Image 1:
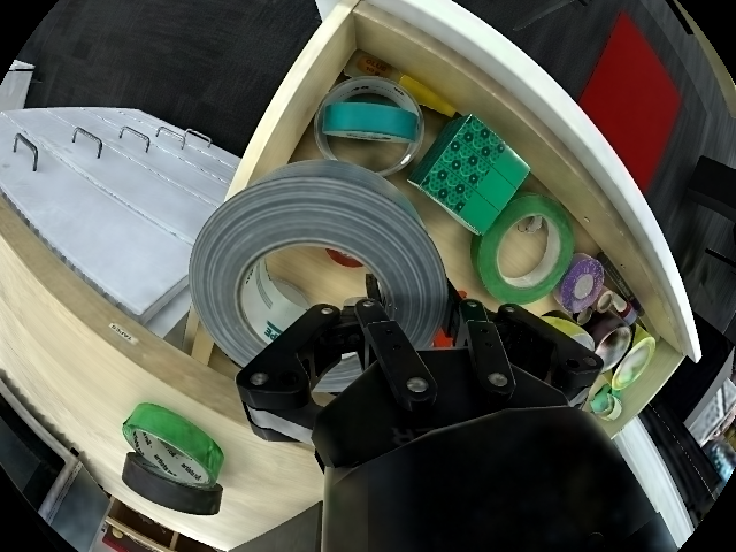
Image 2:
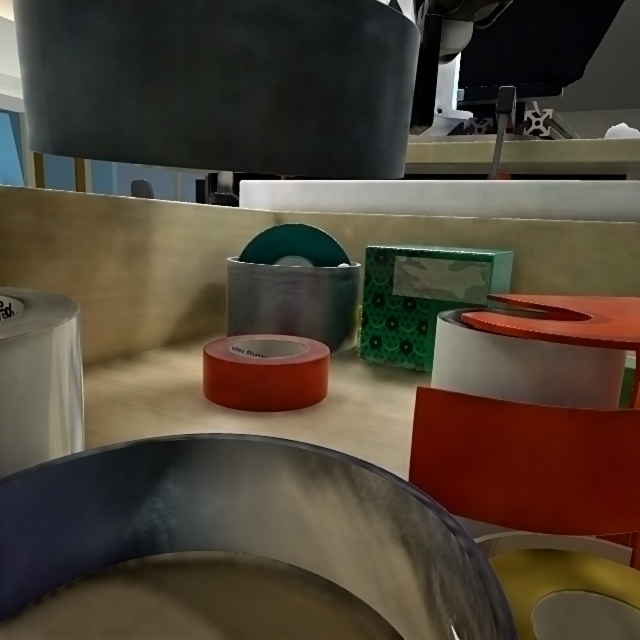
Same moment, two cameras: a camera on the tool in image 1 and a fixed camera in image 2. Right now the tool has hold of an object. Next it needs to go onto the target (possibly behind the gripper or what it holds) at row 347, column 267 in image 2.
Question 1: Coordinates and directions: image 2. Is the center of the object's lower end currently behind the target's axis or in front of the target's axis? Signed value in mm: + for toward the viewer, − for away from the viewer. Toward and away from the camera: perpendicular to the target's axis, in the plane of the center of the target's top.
-6
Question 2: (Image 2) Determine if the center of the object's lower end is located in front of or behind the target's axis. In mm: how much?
behind, 6 mm
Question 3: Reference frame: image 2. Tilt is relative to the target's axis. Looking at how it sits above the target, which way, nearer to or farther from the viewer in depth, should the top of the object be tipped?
Away from the viewer
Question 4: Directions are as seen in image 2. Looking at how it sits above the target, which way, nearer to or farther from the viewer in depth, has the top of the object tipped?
Toward the viewer
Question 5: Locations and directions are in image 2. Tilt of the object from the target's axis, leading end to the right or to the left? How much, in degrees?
left, 0.9°
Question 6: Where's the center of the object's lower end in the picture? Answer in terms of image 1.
(322, 266)
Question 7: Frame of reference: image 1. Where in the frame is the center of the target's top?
(353, 240)
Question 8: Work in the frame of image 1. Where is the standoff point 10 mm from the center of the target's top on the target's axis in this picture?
(352, 244)
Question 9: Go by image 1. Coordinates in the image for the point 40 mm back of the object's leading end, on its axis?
(314, 303)
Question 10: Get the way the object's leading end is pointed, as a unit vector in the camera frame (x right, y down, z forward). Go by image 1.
[-0.03, -0.52, 0.85]
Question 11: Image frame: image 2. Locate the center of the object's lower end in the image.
(229, 163)
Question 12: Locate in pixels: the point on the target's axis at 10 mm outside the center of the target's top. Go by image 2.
(267, 324)
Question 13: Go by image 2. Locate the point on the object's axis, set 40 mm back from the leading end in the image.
(230, 51)
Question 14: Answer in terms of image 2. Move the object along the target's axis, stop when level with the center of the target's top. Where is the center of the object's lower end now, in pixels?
(228, 343)
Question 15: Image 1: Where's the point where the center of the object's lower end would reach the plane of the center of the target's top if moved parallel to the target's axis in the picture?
(334, 235)
